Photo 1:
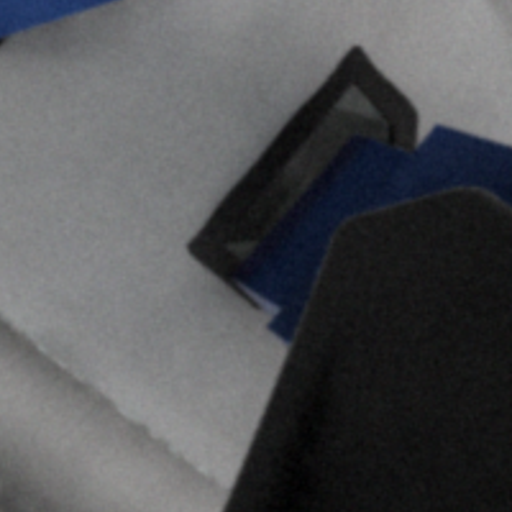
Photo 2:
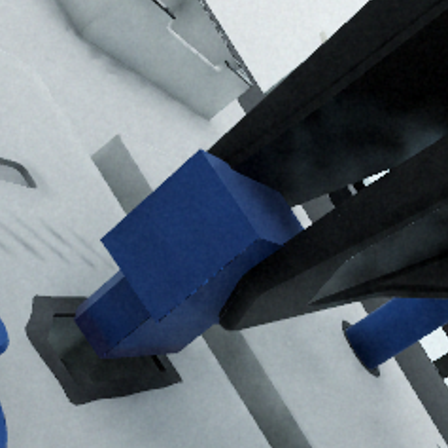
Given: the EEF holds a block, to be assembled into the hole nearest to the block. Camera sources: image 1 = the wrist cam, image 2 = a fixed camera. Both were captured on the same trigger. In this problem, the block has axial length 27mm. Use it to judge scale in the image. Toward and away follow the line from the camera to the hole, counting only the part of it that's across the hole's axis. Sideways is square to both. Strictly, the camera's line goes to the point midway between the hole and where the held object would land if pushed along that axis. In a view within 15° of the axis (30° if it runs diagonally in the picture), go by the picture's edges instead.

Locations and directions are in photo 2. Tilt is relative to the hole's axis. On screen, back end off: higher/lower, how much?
Higher, 3°
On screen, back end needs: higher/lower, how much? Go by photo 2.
Lower, 3°
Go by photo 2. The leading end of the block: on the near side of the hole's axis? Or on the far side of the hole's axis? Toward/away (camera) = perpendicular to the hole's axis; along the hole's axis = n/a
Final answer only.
Far side
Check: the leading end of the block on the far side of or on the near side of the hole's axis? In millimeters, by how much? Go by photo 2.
Far side, 3.1 mm
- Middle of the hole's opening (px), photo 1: [323, 194]
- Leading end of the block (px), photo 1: [318, 231]
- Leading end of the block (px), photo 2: [127, 332]
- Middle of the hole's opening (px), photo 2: [106, 345]
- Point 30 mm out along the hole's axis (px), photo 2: [283, 216]
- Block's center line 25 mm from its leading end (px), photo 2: [261, 219]
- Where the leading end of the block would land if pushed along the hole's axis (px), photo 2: [118, 339]
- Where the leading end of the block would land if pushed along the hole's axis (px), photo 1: [307, 226]
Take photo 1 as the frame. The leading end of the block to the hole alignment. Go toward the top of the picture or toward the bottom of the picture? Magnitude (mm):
Up, 3.1 mm
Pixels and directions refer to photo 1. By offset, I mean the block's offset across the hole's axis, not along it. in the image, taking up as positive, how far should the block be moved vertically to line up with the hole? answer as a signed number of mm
+3.1 mm
